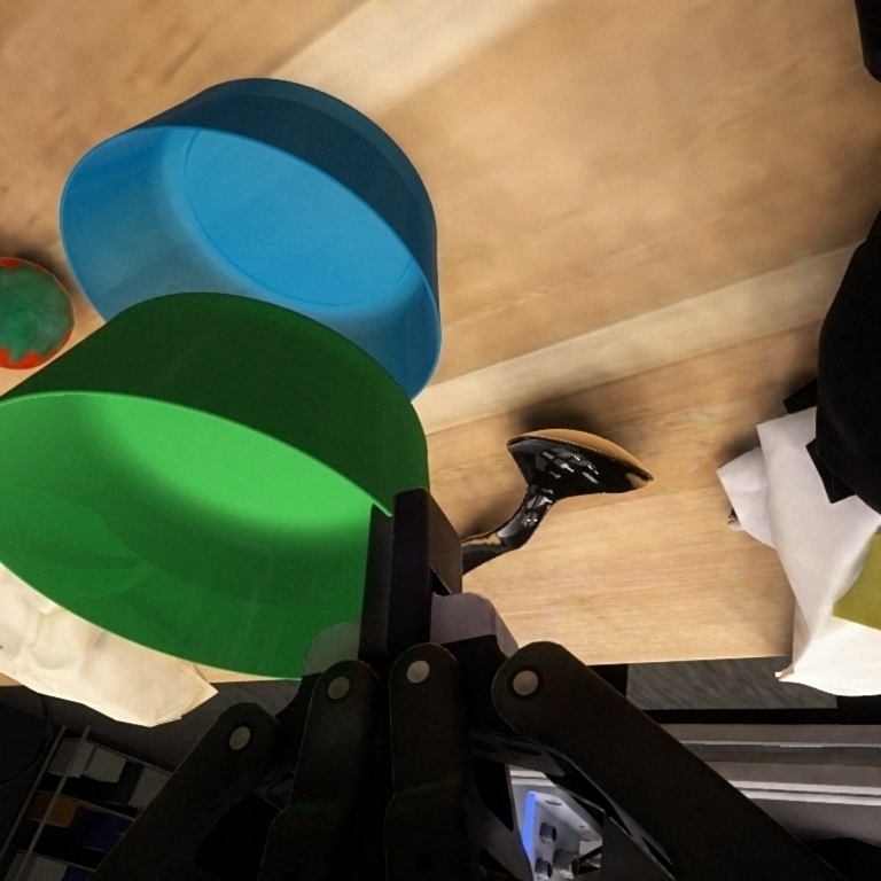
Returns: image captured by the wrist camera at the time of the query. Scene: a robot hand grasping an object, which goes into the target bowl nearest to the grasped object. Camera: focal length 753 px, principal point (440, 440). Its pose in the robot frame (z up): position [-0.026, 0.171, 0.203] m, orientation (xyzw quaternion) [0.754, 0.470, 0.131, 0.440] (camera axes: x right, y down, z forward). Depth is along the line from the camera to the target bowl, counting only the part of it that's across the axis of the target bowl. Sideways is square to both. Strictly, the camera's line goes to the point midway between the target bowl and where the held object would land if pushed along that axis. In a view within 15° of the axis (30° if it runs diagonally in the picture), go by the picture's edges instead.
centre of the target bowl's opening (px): (253, 305)
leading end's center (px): (262, 426)
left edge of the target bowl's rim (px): (64, 210)
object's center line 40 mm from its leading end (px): (210, 542)
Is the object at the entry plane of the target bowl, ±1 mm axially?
no
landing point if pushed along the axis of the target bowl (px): (306, 330)
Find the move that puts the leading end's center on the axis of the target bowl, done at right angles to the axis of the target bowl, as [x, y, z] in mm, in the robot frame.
[-14.9, -9.7, 0.0]
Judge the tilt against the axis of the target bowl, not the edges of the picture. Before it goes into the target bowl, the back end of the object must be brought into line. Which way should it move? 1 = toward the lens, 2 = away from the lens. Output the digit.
2
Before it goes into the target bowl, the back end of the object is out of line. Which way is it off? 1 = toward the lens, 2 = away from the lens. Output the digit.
1
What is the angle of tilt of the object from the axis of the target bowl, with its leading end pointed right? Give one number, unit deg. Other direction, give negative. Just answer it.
0
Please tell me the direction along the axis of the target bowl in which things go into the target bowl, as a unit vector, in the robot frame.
[0.00, 0.00, -1.00]
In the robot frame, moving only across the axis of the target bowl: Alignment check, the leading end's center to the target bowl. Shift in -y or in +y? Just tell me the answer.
-y
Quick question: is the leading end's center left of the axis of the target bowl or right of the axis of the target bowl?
right
